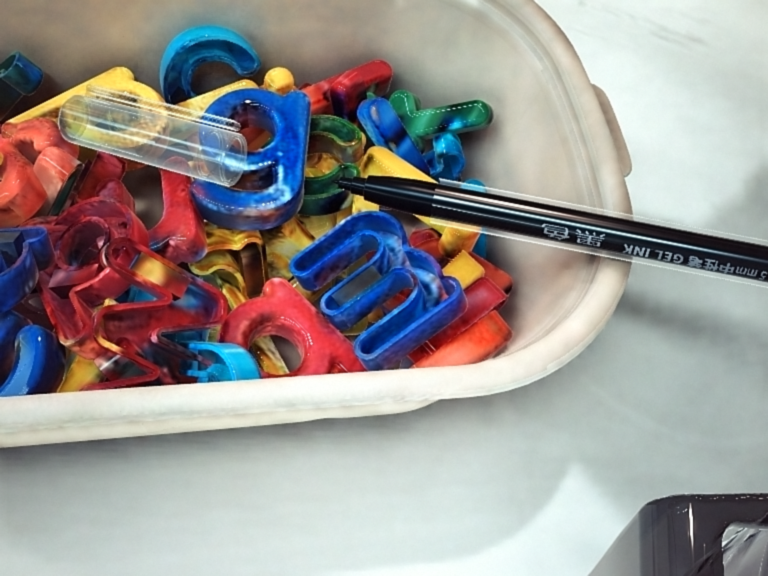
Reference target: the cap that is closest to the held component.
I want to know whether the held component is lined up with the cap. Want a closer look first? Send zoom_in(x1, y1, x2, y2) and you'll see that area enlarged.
zoom_in(130, 0, 500, 370)
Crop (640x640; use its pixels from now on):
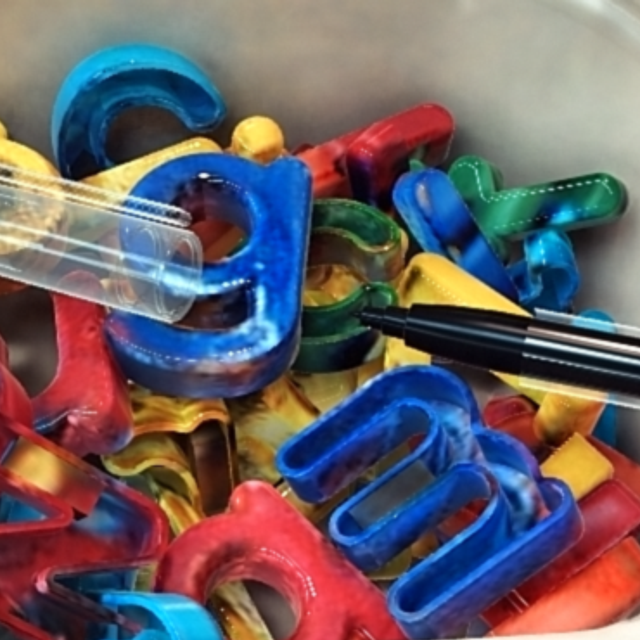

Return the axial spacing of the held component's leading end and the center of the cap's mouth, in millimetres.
20.2 mm

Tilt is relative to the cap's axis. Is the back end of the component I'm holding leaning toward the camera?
No.

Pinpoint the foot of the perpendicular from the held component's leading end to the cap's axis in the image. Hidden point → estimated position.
(350, 321)

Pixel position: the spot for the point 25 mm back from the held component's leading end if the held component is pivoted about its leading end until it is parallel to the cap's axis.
(571, 371)

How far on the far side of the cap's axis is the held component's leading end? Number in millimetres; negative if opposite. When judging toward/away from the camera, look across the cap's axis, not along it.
-2.5

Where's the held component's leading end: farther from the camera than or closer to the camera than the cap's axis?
Closer

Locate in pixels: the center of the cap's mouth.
(181, 277)

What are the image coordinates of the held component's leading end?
(345, 312)

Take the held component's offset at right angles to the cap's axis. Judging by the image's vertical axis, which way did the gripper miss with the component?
Up

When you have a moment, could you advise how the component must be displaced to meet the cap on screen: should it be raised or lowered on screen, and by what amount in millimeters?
Lowered, 0.8 mm

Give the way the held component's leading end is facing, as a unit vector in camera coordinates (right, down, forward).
[-0.97, -0.20, 0.13]

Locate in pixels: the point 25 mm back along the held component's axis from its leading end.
(577, 356)

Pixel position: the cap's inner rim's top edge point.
(190, 241)

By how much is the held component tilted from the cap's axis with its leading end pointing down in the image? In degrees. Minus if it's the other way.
4

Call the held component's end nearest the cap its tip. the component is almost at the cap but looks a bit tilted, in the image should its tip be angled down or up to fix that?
its tip should be angled up.

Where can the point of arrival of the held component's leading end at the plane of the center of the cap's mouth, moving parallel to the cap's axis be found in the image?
(174, 267)
